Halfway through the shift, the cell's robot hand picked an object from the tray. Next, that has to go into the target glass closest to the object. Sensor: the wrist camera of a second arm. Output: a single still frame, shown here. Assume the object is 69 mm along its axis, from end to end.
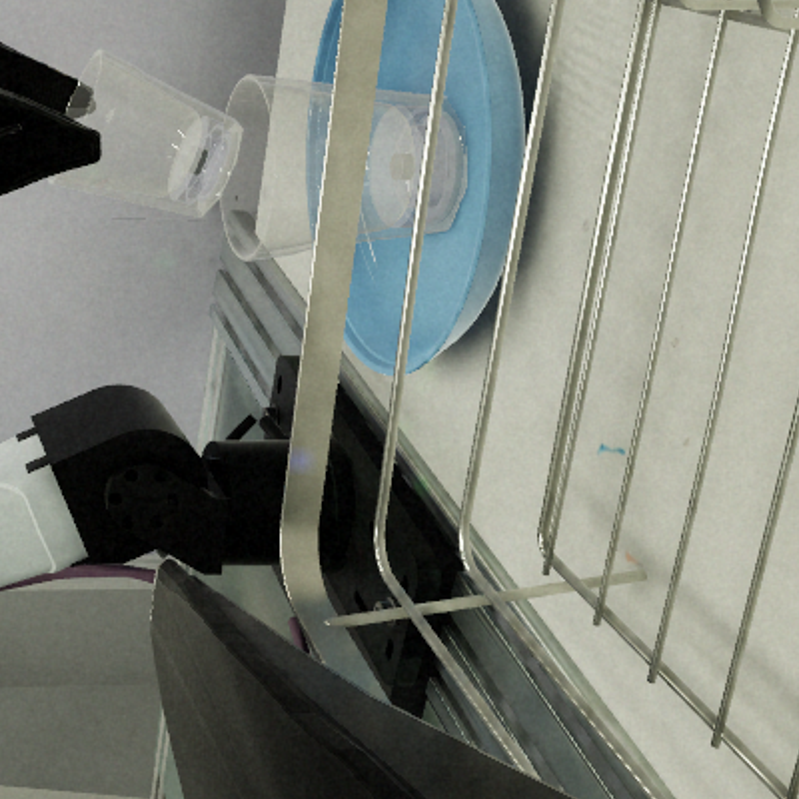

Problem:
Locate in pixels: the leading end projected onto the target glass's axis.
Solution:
(220, 168)
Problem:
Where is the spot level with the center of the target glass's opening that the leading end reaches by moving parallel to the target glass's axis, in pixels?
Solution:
(244, 168)
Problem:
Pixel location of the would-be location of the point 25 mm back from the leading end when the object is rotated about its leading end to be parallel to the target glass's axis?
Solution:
(163, 169)
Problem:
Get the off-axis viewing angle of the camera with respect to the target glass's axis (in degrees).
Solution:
73.2°
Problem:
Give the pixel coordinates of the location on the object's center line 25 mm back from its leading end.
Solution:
(166, 150)
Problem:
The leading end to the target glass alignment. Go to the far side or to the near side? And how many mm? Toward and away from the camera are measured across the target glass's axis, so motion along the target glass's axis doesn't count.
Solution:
Unclear from this view: probably between 8.0 mm to the near side and 5.0 mm to the far side. I'd look again from closer, or from another side.
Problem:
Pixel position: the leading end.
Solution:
(219, 169)
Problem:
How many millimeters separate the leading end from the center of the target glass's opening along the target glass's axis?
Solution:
11.2 mm
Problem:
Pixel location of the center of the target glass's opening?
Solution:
(245, 168)
